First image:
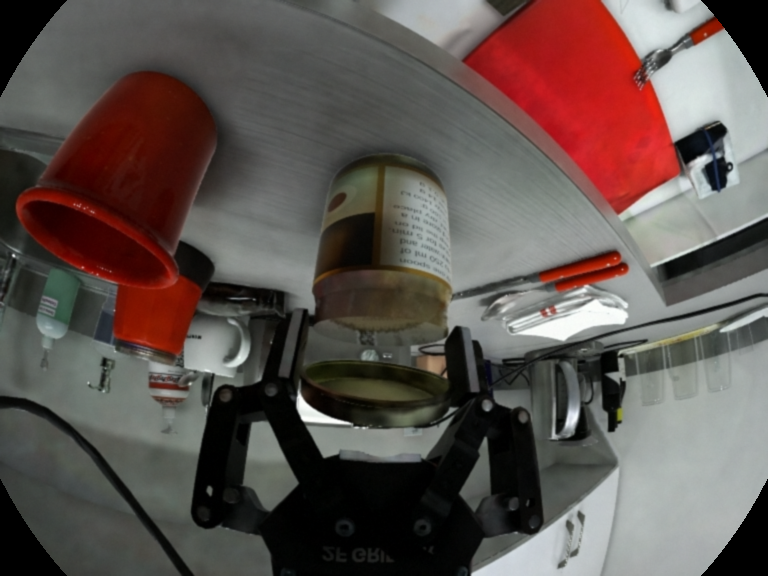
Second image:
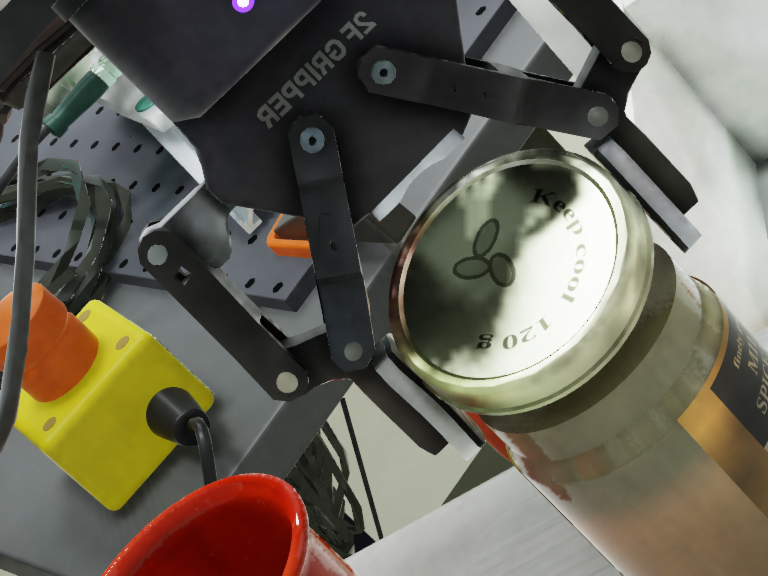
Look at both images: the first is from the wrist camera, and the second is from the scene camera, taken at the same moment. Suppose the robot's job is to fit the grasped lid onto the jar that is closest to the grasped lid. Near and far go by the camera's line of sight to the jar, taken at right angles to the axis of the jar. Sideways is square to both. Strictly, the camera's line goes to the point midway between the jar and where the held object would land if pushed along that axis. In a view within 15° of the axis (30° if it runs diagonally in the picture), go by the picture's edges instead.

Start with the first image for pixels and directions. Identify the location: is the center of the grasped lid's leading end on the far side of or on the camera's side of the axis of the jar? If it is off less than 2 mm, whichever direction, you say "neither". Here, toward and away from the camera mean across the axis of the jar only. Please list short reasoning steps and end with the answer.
The first image: leading end at (377, 376), jar at (380, 334)
The second image: leading end at (526, 287), jar at (572, 333)
Let g be the gap along the axis, d the offset away from the first image's camera, and s the offset to the right in the first image
s ≈ -0.5 mm
In the first image it looks 20.5 mm out along the axis: 0.98 g + 0.21 d = 20.5
In the second image it looks 17.3 mm out along the axis: 0.85 g - 0.53 d + 0.05 s = 17.3
Solving: g = 20.8 mm, d = 0.6 mm
=> neither
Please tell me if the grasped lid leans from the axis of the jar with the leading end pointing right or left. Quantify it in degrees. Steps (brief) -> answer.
Leading end at (377, 376)
10 mm back along its center line: (375, 395)
If it were straight, that would be at (376, 396)
The difference has a component of 1.3 px left
At about 2.06 px/mm, that's 1.3 / 2.06 = 0.6 mm
Its tail end leans asin(0.6 / 10) = 3° that way, so its leading end points right
=> right, 3 degrees
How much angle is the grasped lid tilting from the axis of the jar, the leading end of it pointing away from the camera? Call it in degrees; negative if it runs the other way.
-19
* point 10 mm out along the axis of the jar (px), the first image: (379, 354)
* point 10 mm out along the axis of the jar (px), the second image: (550, 310)
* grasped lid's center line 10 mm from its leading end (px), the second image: (508, 270)
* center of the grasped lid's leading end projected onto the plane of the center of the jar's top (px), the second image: (571, 335)
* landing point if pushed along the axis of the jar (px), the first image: (379, 334)
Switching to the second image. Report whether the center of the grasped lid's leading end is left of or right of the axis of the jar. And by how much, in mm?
left, 0.4 mm
